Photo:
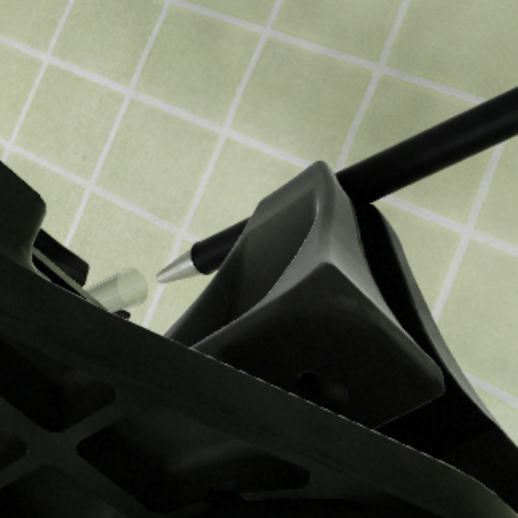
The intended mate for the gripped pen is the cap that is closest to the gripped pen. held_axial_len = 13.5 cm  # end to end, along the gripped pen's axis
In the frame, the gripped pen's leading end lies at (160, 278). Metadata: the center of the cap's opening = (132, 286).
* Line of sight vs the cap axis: 40 degrees
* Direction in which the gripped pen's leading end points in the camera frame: [-0.74, 0.43, 0.52]
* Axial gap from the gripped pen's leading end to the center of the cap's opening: 1.5 mm
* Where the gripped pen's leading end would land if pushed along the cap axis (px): (156, 280)

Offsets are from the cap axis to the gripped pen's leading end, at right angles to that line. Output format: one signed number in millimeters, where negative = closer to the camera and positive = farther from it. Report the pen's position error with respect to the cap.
8.0

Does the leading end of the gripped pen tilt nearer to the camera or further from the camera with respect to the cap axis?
Nearer

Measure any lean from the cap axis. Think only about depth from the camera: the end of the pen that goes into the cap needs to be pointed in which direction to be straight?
Away from the camera
